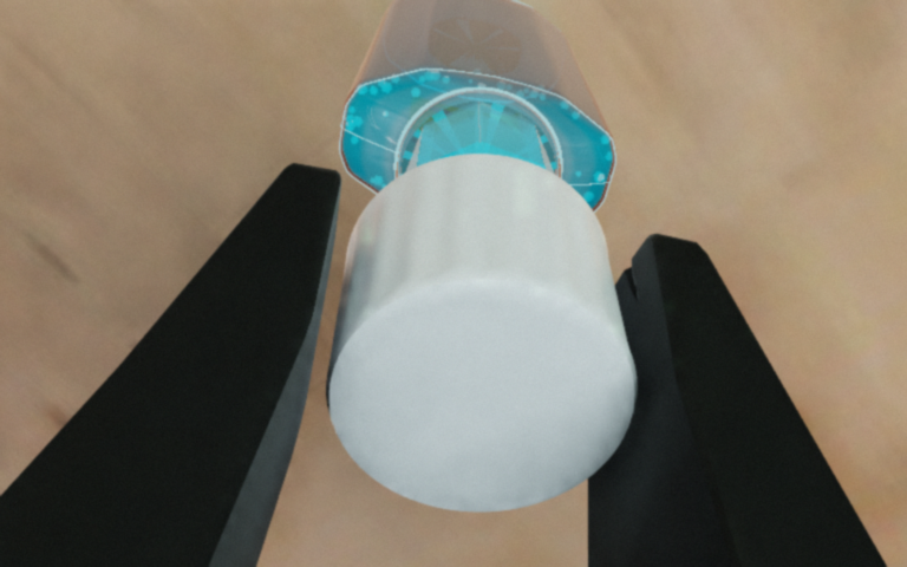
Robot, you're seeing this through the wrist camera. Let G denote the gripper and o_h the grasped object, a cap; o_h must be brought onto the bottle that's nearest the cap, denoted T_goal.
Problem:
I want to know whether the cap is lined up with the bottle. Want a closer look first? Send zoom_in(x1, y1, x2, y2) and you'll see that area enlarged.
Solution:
zoom_in(200, 0, 740, 540)
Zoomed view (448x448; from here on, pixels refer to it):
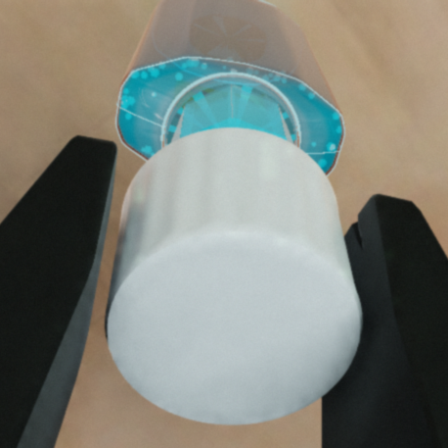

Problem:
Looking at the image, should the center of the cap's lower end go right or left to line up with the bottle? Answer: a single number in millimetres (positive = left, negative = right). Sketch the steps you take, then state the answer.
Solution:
Leading end at (229, 225), bottle at (232, 185)
Gap along the axis ≈ 14.0 mm
Pushed straight on, it lands at (228, 173)
Its miss has a component of 3.9 px left
Scale that way ≈ 7.96 px/mm
Offset = 3.9 / 7.96 = 0.5 mm
Final answer: -0.5

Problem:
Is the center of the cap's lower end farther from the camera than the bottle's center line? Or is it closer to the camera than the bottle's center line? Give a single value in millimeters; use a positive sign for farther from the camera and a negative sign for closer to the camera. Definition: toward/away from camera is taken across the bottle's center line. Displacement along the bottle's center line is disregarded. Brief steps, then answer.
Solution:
Leading end at (229, 225), bottle at (232, 185)
Gap along the axis ≈ 14.0 mm
Pushed straight on, it lands at (228, 173)
Its miss has a component of 12.0 px closer to the camera
Scale that way ≈ 7.34 px/mm
Offset = 12.0 / 7.34 = 1.6 mm
Final answer: -1.6

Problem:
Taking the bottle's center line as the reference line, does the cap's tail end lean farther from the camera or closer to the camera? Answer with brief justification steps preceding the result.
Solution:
If it were straight, the cap would be seen about 27° from end-on
It's seen about 32° from end-on
Its tail end leans 32 - 27 = 5° farther from the camera, so its leading end points closer to the camera
Final answer: Farther
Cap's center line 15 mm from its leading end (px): (232, 315)
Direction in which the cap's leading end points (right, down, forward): [0.01, -0.54, 0.84]
